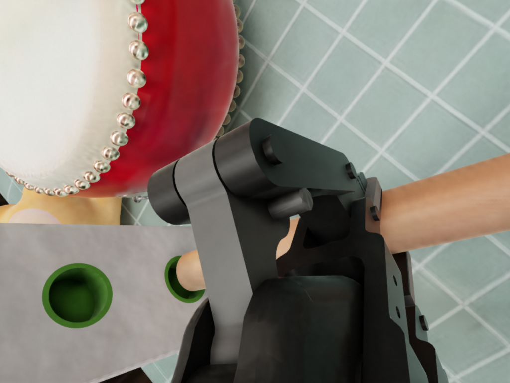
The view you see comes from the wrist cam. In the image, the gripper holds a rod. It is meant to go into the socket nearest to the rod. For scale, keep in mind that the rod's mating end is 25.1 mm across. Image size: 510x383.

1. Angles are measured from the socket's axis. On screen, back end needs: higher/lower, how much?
Higher, 14°
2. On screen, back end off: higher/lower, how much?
Lower, 14°
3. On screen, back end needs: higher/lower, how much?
Higher, 14°
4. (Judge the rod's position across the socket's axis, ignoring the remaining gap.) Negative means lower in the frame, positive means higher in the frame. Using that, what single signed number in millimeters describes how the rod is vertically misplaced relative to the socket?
+2 mm
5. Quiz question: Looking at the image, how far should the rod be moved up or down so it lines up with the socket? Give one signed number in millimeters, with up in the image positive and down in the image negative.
-2 mm
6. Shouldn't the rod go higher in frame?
No
